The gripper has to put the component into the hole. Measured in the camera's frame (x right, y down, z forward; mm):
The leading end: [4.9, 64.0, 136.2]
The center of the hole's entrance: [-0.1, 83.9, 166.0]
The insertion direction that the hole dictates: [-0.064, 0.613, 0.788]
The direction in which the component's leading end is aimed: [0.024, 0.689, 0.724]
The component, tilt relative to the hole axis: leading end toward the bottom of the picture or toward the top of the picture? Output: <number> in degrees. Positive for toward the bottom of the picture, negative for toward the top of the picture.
6

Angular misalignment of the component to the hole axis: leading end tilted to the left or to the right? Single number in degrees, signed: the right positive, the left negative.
5

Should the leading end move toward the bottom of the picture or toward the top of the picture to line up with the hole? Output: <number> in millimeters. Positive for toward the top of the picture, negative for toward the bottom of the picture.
2.5

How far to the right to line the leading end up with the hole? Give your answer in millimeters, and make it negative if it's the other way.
-2.7
